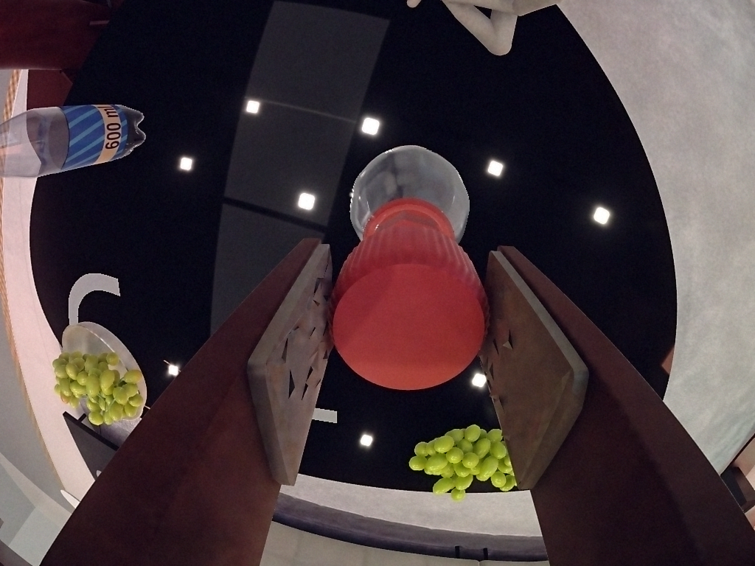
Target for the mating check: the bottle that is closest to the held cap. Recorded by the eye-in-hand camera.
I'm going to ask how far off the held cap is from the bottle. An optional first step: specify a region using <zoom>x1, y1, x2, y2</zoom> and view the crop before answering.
<zoom>290, 180, 540, 430</zoom>
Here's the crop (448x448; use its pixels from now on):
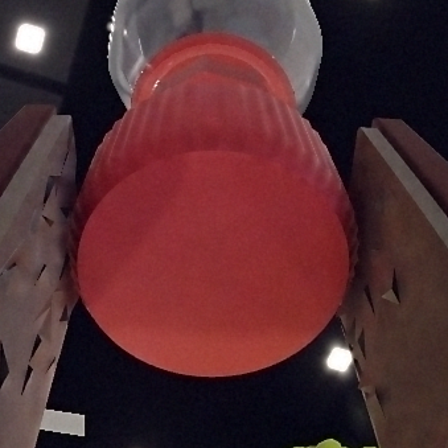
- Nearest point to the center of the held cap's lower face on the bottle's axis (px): (210, 224)
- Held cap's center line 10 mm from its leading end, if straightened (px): (210, 241)
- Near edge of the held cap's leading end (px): (215, 80)
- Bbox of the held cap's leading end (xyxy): [87, 81, 336, 302]
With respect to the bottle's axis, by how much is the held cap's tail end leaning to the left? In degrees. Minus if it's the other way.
-1
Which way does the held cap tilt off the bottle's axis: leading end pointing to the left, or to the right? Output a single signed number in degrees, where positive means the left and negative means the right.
1
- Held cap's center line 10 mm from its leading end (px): (212, 245)
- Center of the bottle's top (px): (212, 144)
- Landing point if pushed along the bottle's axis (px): (214, 126)
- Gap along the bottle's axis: 29.2 mm
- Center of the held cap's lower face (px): (212, 201)
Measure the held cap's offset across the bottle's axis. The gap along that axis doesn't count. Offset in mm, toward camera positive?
3.1 mm
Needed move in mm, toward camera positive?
-3.1 mm
